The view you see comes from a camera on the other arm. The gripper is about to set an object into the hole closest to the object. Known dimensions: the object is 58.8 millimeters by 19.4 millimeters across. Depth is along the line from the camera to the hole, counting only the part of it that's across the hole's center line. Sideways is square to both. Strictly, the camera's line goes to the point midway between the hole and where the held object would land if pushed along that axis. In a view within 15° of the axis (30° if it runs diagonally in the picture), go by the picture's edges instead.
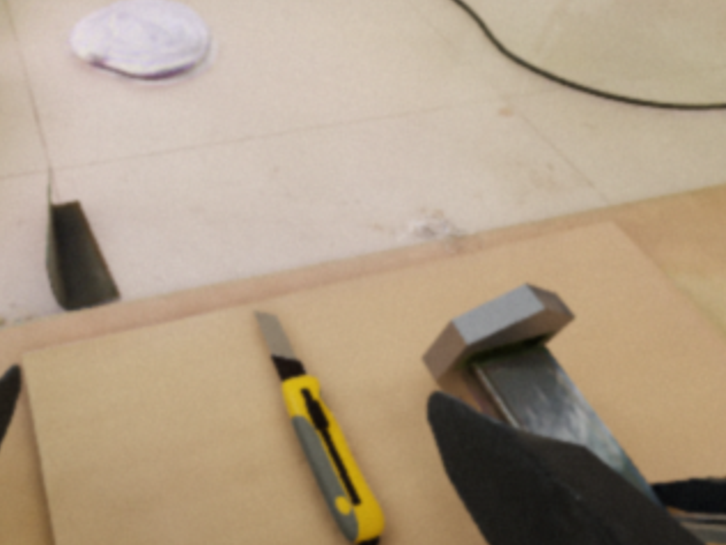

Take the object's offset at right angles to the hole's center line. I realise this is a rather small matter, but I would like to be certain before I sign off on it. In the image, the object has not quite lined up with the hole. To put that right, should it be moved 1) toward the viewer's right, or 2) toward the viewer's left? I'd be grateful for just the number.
1

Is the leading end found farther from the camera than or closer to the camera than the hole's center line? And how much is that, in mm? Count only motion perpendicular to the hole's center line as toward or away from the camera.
Hard to tell from this view: somewhere between 8.0 mm closer and 14.0 mm farther. A closer look or another angle would help.

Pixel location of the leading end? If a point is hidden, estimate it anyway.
(500, 358)

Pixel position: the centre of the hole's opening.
(503, 351)

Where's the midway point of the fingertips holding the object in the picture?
(594, 505)

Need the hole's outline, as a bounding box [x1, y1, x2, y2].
[458, 333, 549, 368]

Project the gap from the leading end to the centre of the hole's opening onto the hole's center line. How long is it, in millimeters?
2.0 mm

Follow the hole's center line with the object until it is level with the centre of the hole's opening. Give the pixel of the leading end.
(499, 356)
